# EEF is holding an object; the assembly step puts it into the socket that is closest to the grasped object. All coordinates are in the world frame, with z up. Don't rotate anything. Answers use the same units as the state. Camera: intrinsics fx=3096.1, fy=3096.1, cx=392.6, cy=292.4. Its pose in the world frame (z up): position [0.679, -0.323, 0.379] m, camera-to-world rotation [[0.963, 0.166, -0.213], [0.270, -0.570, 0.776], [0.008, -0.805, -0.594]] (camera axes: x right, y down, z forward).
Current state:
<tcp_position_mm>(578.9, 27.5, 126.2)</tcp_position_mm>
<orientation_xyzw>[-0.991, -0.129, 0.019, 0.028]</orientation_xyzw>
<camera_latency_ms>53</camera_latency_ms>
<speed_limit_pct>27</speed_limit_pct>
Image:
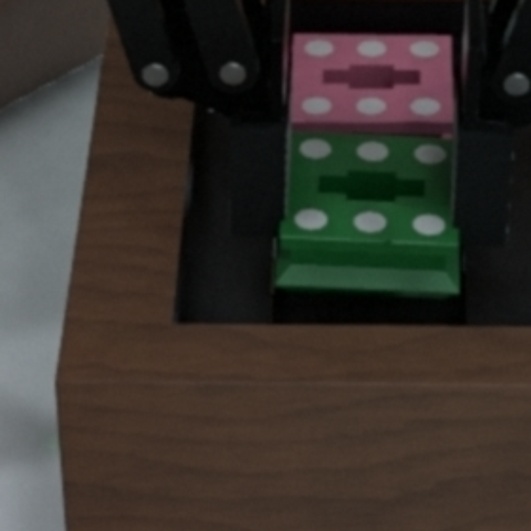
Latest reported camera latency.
53 ms
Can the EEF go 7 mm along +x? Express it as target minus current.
(7.0, 0.0, 0.0)
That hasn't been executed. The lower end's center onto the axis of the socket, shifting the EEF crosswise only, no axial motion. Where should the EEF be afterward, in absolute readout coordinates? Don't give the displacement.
(579.2, 26.7, 126.2)
